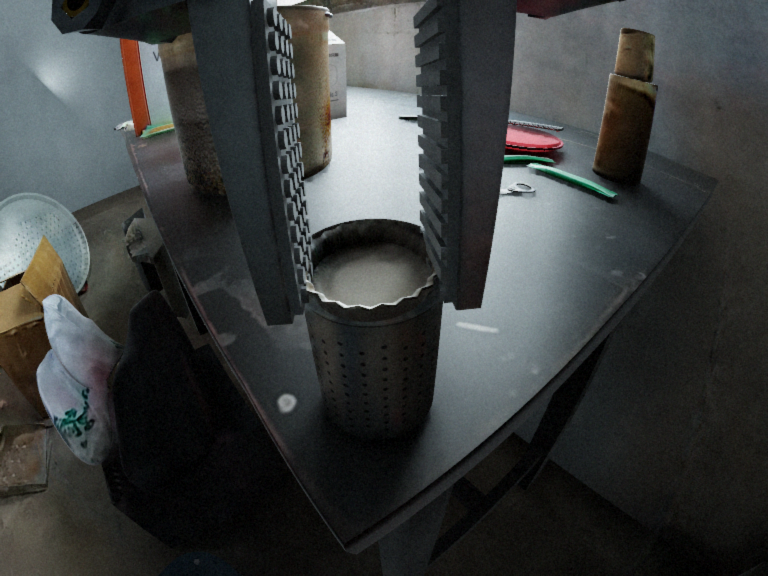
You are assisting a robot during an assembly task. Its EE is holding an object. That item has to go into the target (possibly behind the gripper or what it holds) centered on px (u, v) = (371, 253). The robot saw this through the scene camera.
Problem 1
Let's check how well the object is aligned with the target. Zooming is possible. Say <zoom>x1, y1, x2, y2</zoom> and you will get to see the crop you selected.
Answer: <zoom>170, 160, 560, 550</zoom>
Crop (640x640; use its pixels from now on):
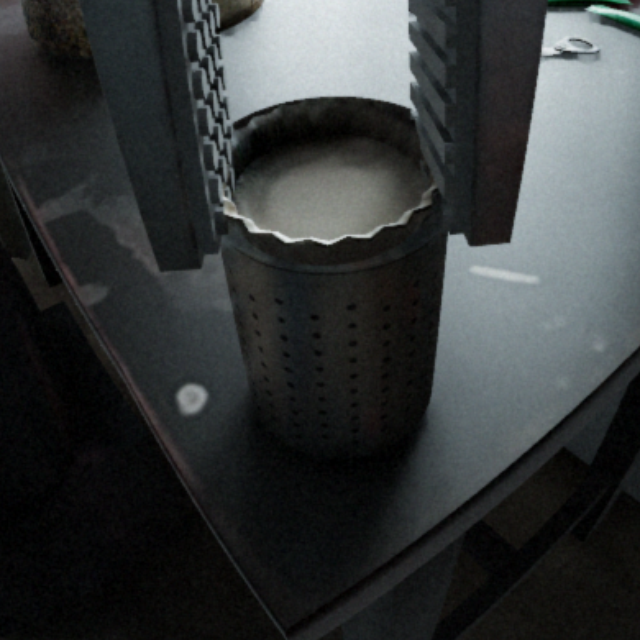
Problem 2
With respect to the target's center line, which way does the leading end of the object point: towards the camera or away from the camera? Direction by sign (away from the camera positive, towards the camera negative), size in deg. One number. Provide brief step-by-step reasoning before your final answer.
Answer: If it were straight, the object would be seen about 55° from end-on
It's seen about 50° from end-on
Its top leans 55 - 50 = 5° towards the camera, so its leading end points away from the camera
=> 5
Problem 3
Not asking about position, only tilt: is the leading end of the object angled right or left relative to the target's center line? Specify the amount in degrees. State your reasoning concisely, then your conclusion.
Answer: Leading end at (329, 197)
10 mm back along its center line: (324, 131)
If it were straight, that would be at (325, 127)
The difference has a component of 1.0 px left
At about 8.57 px/mm, that's 1.0 / 8.57 = 0.1 mm
Its top leans asin(0.1 / 10) = 1° that way, so its leading end points right
=> right, 1°
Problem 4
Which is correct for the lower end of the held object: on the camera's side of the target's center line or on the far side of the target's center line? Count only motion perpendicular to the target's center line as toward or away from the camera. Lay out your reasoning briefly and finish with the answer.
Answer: Leading end at (329, 197), target at (329, 153)
Gap along the axis ≈ 1.3 mm
Pushed straight in, it lands at (329, 206)
Its miss has a component of 52.5 px towards the camera
Scale that way ≈ 4.0 px/mm
Offset = 52.5 / 4.0 = 13.1 mm
=> camera's side
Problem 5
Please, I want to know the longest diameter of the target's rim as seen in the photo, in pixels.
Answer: 255 px
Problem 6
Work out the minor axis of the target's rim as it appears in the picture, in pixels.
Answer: 132 px
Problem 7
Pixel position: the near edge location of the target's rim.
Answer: (334, 231)
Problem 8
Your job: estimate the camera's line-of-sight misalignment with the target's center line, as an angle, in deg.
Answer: 59°
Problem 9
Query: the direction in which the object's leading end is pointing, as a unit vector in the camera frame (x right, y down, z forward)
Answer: [0.03, 0.75, 0.66]
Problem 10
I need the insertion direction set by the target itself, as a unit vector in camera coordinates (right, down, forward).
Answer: [0.02, 0.81, 0.59]
